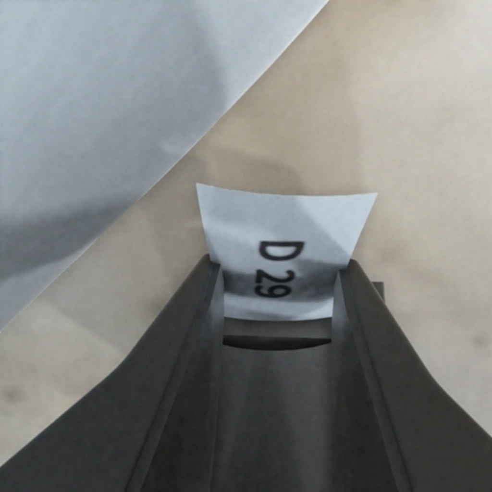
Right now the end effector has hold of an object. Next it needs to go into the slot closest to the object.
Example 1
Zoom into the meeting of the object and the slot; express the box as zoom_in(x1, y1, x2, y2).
zoom_in(160, 180, 390, 410)
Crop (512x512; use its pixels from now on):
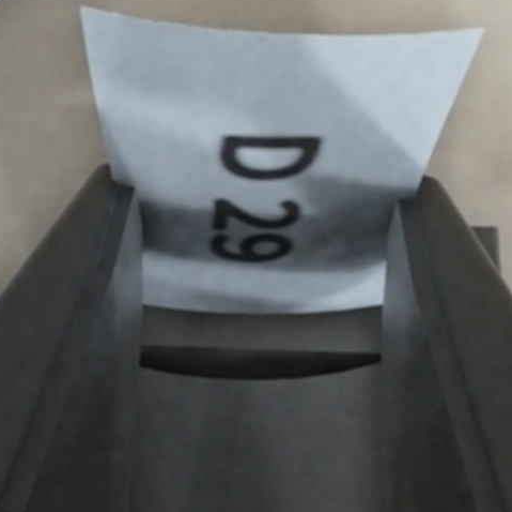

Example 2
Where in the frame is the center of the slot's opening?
(251, 364)

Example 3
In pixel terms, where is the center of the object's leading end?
(257, 309)

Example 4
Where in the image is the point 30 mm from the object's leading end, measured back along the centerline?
(279, 107)

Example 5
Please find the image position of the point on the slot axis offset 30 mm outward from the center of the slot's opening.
(228, 175)

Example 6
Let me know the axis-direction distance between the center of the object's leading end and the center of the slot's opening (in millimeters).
1.7 mm

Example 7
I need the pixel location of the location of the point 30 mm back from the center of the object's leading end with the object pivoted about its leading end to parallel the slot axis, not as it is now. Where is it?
(236, 100)

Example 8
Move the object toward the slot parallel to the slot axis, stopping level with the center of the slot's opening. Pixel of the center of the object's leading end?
(258, 318)

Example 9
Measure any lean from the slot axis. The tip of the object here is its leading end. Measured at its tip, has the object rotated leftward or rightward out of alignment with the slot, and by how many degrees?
Leftward, 4.3°

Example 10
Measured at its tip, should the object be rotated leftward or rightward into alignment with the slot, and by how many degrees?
Rightward, 4.3°

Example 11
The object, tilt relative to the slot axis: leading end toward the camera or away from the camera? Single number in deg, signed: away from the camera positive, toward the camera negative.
1.3

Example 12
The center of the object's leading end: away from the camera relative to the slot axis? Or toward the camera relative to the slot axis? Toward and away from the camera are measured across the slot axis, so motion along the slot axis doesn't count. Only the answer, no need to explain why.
Away

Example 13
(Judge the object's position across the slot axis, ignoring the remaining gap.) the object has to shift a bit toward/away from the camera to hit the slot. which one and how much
toward, 3.5 mm

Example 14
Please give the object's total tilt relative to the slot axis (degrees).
4.5°
